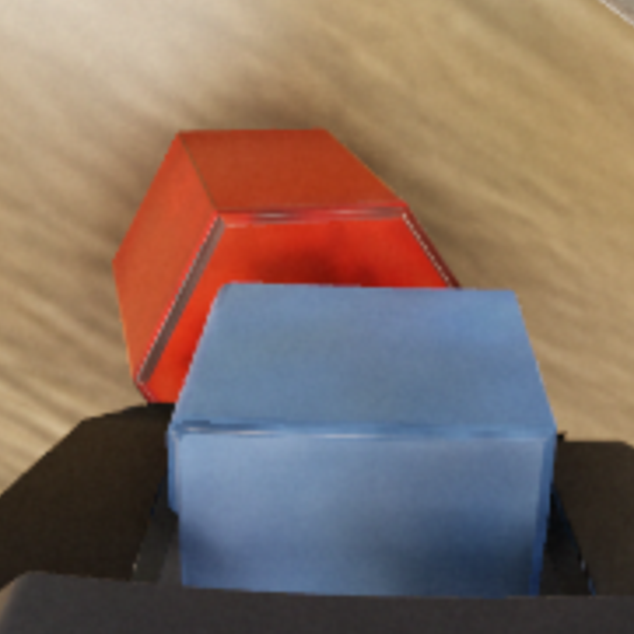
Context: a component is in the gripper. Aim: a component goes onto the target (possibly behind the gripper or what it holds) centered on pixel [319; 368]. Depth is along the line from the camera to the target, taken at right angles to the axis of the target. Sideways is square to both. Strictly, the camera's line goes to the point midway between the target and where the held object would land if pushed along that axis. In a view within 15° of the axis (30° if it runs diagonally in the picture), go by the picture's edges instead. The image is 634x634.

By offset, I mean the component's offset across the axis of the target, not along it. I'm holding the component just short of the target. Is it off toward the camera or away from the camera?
It's off toward the camera.
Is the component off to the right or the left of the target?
It's off to the right.
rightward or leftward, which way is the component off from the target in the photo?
rightward
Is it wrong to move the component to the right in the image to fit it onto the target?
Yes
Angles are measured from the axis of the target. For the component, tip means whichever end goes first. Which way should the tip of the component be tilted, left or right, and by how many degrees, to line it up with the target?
Left, 13 degrees
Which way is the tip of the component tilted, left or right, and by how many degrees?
Right, 13 degrees
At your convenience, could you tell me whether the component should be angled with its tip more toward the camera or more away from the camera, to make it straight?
Toward
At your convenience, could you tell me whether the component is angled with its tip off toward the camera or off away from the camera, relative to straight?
Away
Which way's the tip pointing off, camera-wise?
Away from the camera.
